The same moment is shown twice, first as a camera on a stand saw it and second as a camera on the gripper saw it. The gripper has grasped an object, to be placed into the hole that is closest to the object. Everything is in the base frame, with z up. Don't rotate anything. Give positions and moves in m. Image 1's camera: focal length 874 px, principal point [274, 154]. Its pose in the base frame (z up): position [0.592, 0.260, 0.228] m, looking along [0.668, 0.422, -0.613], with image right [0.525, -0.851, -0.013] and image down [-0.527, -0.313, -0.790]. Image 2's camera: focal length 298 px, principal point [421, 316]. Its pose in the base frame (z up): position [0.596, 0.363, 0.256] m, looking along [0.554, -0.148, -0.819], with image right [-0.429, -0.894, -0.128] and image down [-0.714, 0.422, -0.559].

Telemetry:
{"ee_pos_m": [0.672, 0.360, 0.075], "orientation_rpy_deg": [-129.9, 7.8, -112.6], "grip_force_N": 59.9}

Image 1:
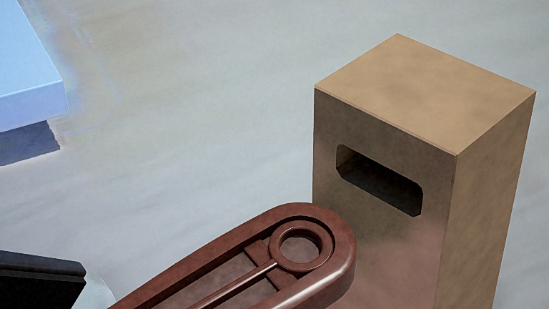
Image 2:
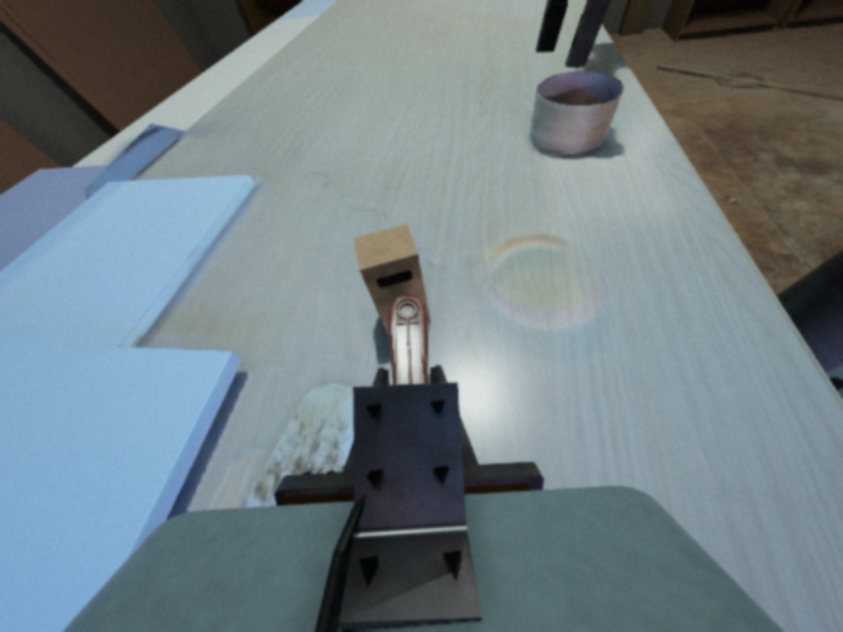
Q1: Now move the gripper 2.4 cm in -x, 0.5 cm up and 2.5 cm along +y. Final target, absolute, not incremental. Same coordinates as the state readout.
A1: [0.648, 0.385, 0.080]
